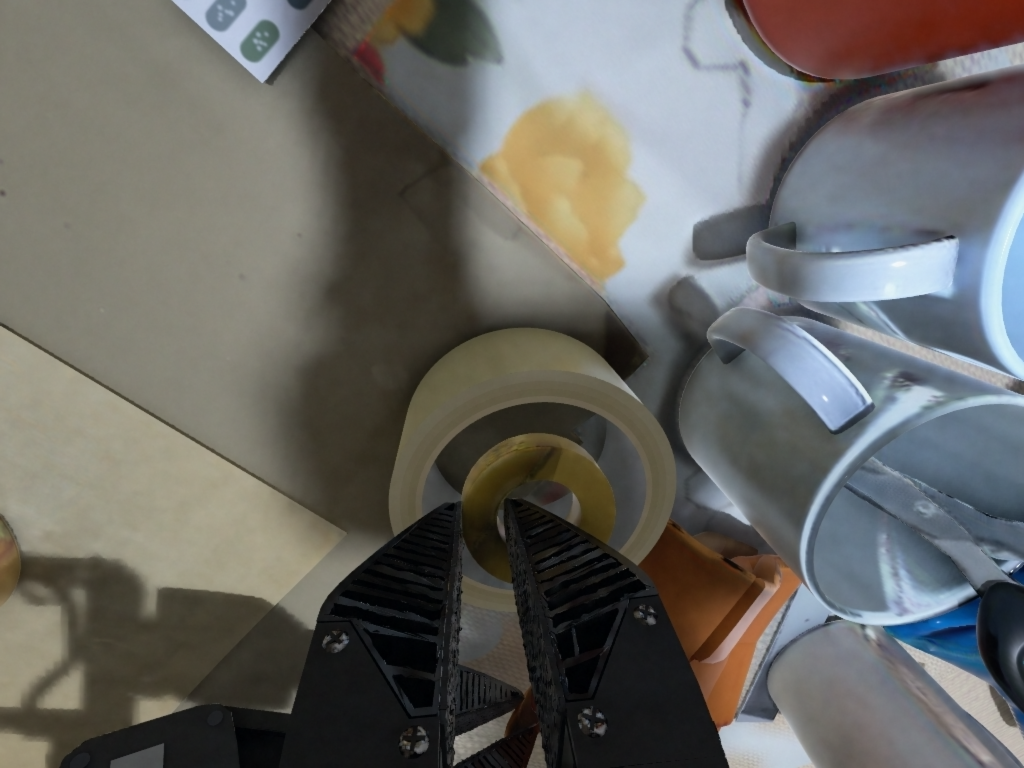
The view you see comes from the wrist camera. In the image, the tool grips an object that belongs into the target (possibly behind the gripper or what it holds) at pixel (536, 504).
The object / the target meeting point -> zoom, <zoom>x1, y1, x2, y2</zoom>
<zoom>300, 310, 730, 740</zoom>
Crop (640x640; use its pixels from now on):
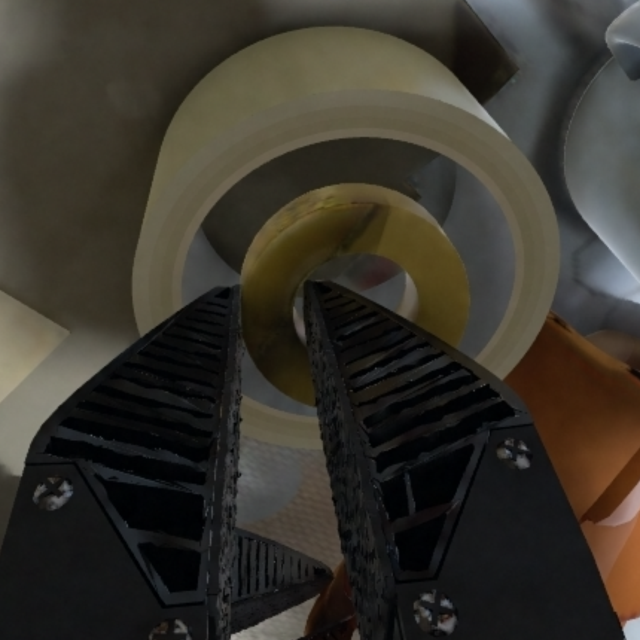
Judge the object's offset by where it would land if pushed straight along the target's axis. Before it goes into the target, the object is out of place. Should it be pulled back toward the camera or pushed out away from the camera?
Pushed out
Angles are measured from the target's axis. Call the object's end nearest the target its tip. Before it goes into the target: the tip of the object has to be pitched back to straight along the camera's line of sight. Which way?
Toward the lens
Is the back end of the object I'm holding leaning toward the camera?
Yes.
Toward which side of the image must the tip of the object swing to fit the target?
Right
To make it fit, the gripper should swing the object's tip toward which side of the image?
Right
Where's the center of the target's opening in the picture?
(352, 290)
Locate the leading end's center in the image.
(348, 283)
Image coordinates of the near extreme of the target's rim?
(316, 141)
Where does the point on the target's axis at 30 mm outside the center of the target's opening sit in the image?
(376, 389)
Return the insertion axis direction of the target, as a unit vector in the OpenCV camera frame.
[-0.10, -0.38, 0.92]
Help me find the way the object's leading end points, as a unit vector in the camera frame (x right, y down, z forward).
[-0.11, -0.25, 0.96]
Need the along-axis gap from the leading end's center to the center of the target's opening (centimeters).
0.4 cm
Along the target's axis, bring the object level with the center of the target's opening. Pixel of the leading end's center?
(345, 272)
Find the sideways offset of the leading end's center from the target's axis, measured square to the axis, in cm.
0.5 cm
